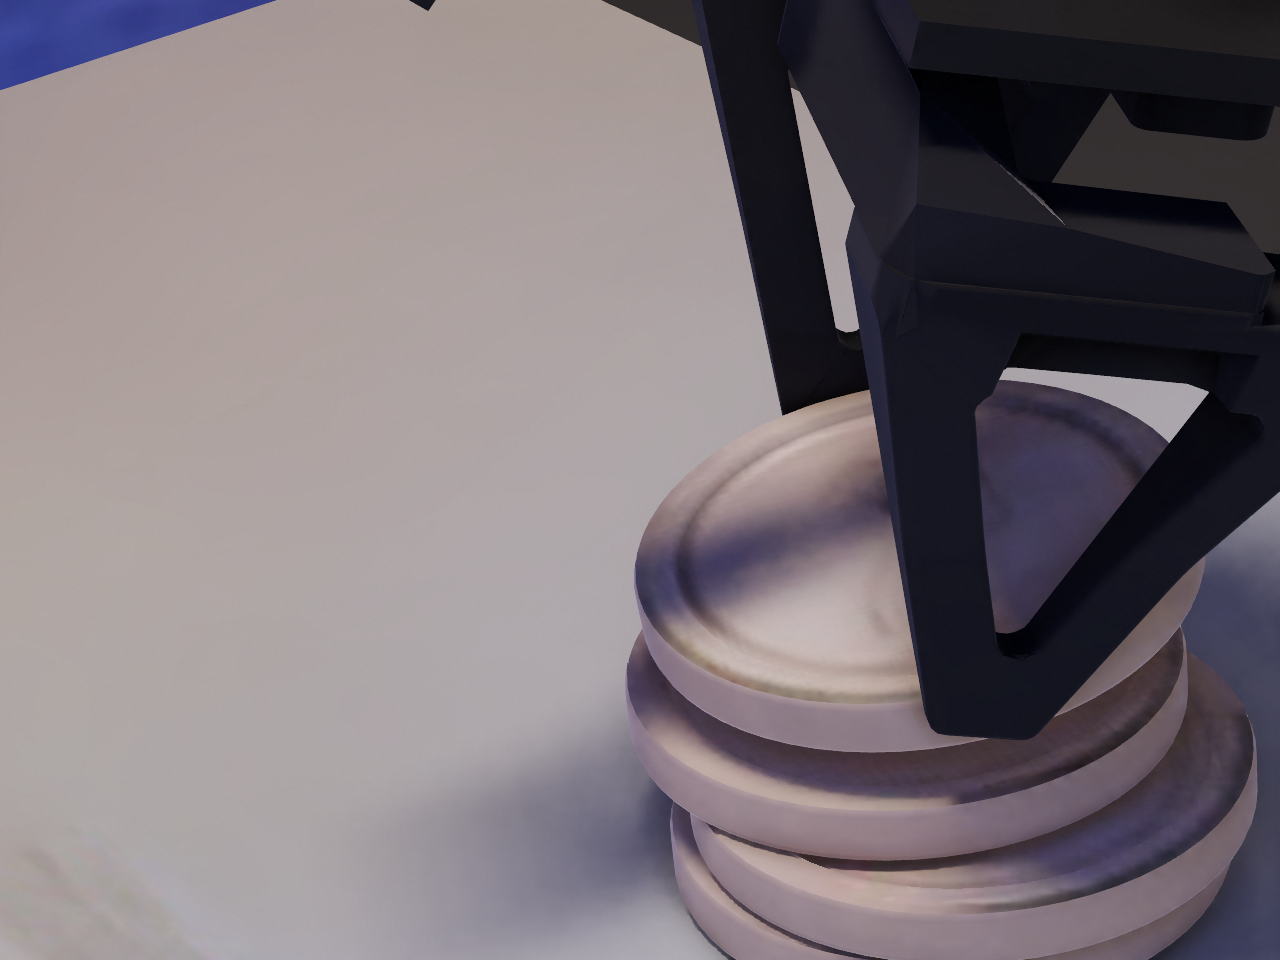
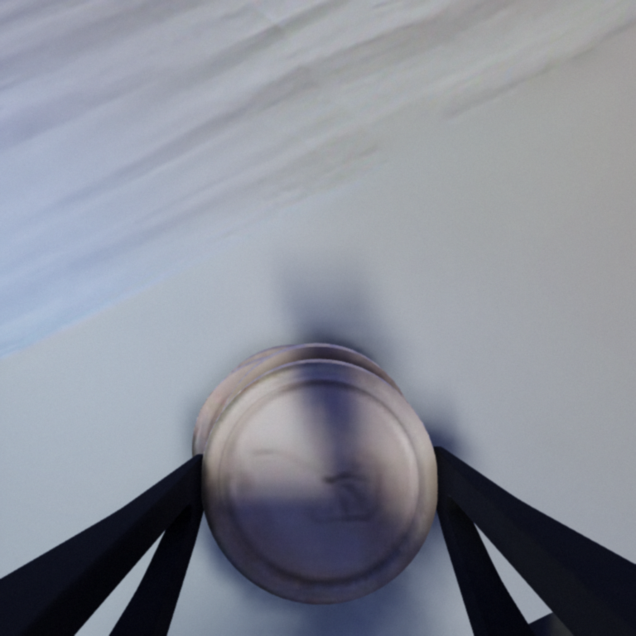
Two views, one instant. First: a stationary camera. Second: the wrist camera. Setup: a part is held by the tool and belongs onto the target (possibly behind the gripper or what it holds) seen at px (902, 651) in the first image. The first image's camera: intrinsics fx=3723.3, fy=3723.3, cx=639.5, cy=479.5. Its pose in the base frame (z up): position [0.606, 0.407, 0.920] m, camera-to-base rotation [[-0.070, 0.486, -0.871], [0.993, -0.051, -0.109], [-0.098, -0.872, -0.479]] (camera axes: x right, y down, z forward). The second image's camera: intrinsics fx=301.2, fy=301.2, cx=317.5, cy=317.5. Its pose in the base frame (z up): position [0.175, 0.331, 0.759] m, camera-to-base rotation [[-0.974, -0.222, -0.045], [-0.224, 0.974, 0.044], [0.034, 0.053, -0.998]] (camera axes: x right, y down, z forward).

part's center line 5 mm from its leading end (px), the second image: (318, 476)

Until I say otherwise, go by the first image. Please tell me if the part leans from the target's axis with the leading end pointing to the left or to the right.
right

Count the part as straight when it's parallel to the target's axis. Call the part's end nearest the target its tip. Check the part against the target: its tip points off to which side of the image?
Right

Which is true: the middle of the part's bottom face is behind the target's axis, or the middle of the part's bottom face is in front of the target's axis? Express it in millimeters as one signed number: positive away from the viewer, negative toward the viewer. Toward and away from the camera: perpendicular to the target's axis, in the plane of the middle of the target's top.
0.9
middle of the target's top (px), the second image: (317, 446)
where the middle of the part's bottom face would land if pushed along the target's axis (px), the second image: (317, 454)
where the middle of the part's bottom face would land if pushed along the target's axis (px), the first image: (926, 646)
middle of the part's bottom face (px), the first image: (921, 581)
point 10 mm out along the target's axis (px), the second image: (318, 459)

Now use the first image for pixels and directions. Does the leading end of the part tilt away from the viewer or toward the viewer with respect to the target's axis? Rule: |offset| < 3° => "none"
away

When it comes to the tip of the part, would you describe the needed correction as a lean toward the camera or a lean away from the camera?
Toward
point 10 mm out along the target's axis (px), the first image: (898, 590)
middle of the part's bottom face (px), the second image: (318, 469)
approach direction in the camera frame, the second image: [-0.03, -0.05, 1.00]
